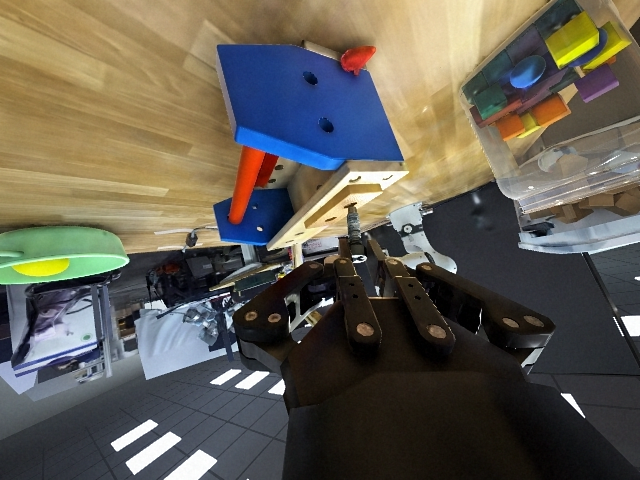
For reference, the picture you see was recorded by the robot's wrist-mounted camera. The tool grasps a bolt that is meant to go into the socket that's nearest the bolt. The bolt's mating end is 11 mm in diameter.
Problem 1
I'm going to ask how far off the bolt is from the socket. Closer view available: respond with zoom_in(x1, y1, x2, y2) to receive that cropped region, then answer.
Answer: zoom_in(300, 170, 400, 270)
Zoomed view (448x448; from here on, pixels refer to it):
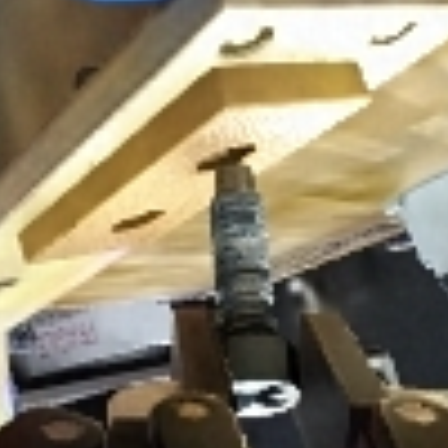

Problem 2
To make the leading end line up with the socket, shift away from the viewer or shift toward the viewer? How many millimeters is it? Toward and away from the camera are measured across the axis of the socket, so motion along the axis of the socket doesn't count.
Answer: Can't tell exactly from this view: somewhere between 9.0 mm toward and 7.0 mm away. A closer look or another angle would help.

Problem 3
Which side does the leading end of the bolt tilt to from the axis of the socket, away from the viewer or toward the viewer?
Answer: away

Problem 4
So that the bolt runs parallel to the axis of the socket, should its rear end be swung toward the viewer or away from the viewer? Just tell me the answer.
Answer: away

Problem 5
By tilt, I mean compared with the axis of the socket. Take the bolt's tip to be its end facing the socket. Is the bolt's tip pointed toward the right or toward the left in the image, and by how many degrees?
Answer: Toward the right, 11°

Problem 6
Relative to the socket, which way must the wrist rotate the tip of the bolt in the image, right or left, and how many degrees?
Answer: Left, 11 degrees
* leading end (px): (233, 172)
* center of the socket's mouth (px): (226, 159)
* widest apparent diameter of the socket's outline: 65 px
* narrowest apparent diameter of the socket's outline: 17 px
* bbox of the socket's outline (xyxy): [195, 145, 257, 172]
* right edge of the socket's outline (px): (257, 147)
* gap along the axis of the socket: 3.1 mm
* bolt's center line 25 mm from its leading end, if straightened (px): (271, 283)
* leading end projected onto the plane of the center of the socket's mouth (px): (228, 158)
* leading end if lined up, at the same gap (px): (230, 172)
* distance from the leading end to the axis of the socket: 0.7 mm
